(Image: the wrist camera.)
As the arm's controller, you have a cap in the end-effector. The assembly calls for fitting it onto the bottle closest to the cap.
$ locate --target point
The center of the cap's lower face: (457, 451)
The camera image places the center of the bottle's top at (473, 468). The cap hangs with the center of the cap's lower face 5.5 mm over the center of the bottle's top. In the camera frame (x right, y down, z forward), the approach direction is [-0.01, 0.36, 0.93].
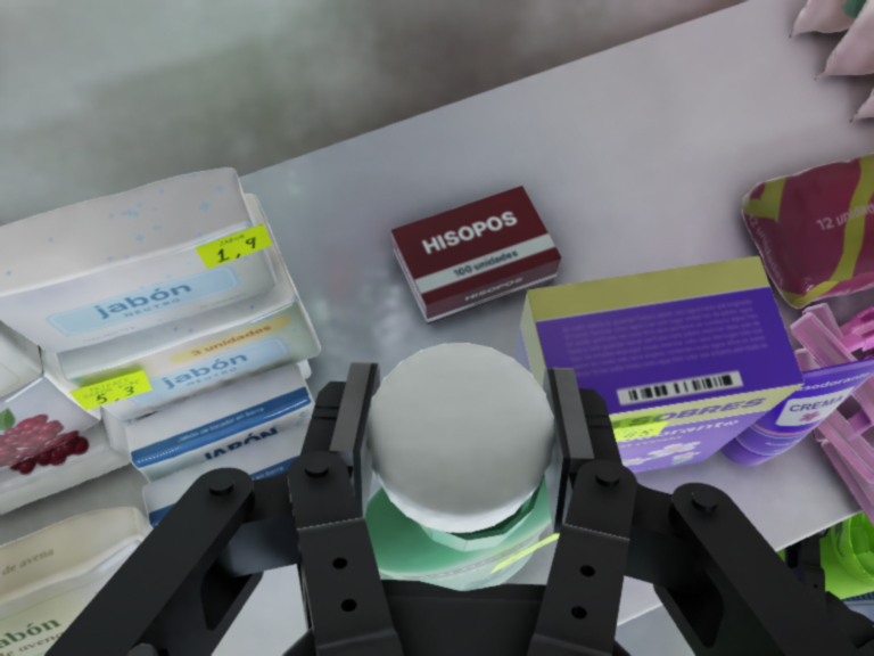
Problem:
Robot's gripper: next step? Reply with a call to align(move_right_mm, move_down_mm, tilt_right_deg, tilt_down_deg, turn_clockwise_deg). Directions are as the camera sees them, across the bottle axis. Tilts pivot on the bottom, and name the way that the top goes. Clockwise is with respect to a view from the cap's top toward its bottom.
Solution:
align(4.3, 3.3, 0, -4, 0)
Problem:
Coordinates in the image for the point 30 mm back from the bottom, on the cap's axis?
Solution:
(461, 432)
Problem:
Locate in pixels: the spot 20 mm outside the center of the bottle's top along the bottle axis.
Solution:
(477, 452)
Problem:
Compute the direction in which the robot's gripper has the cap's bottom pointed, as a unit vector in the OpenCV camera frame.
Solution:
[-0.01, 0.29, 0.96]
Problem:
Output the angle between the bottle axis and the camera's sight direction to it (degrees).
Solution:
12°
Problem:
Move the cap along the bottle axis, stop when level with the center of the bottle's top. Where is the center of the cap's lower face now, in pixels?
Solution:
(457, 456)
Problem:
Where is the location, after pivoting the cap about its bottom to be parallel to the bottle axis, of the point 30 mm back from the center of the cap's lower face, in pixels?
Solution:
(461, 422)
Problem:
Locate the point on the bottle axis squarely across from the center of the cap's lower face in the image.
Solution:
(474, 464)
